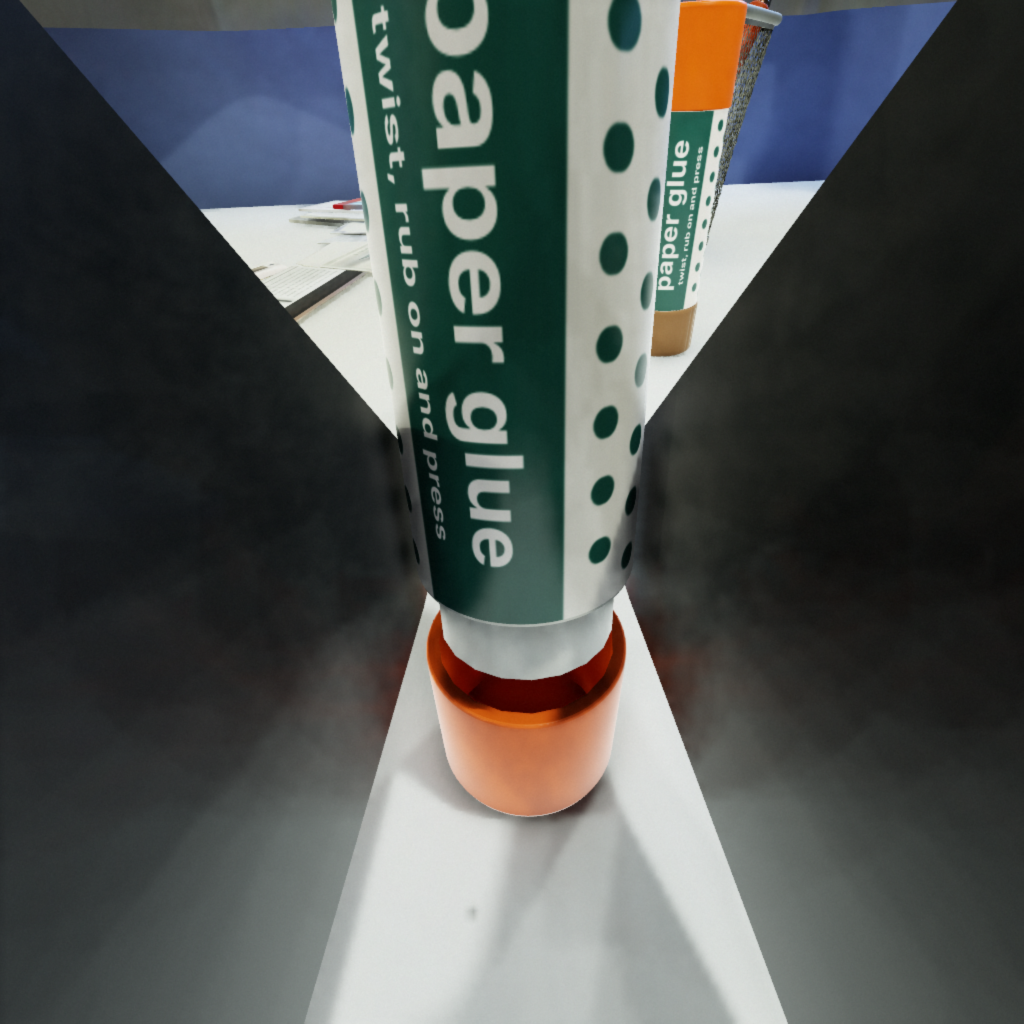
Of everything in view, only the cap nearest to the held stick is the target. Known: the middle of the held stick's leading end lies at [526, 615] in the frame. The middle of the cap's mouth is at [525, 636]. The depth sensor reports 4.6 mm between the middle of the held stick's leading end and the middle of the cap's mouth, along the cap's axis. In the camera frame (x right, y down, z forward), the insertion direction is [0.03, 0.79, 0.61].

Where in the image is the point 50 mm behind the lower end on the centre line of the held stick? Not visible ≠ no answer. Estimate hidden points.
[512, 204]
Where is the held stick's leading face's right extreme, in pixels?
[611, 613]
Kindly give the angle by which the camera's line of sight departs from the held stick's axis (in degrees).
49.3°
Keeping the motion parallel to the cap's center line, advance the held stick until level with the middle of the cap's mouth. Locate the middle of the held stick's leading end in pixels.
[526, 637]
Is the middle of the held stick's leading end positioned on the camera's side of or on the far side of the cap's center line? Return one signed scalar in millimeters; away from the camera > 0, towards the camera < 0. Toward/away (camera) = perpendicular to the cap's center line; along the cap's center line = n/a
-0.2
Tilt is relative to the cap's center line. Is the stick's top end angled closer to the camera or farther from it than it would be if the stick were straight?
It's angled farther from the camera.
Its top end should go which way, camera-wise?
Toward the camera.
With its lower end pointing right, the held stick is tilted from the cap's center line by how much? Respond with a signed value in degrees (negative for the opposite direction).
0.5
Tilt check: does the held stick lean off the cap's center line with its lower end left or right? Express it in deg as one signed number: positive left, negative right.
-0.5
